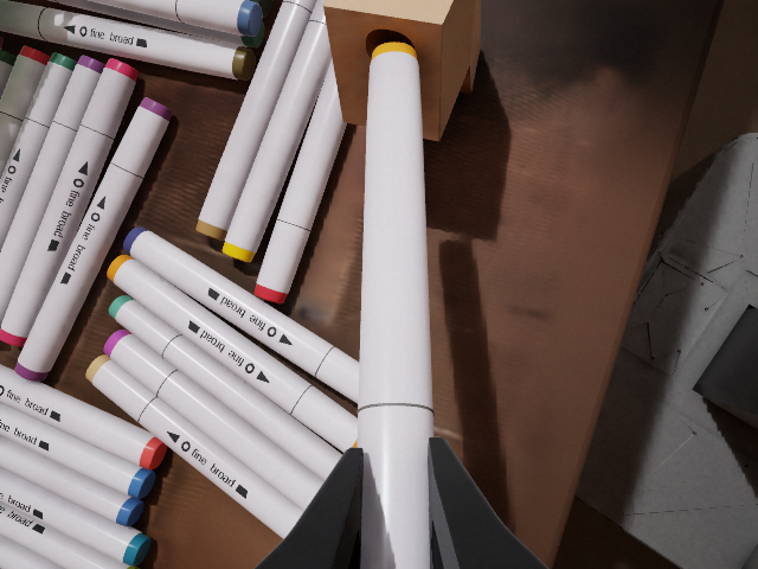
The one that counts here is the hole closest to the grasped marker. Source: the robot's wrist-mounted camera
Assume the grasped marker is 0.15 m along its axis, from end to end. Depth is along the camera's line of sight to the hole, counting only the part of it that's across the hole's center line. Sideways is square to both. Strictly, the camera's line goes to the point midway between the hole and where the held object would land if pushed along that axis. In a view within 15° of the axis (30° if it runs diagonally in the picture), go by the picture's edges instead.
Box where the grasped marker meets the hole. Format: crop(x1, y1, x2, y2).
crop(230, 10, 460, 240)
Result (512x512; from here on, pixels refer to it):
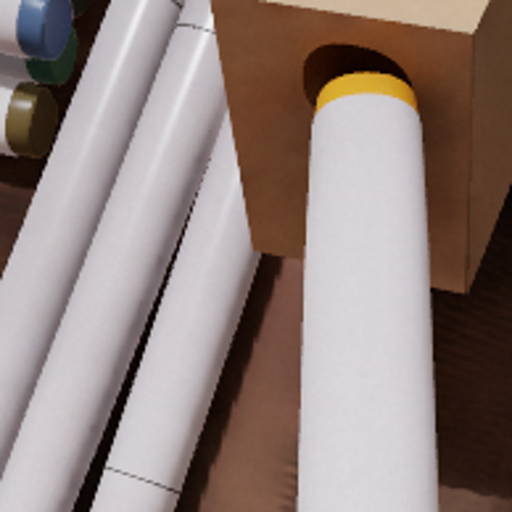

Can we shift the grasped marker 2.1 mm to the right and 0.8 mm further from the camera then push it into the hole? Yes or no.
No. That move goes the wrong way. Swing the grasped marker's tail end 17° to the left and 8° further from the camera, pivoting on its leading end. Shift the grasped marker 2.1 mm to the left and 0.8 mm further from the camera. Then guide it straight in.
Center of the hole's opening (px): (357, 91)
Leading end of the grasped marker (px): (366, 107)
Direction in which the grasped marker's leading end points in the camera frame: [0.01, -0.87, 0.49]
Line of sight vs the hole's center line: 42°
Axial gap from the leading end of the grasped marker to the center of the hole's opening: 2.8 mm
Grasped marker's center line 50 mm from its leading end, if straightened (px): (237, 370)
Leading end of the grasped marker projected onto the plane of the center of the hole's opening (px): (372, 94)
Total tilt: 19°
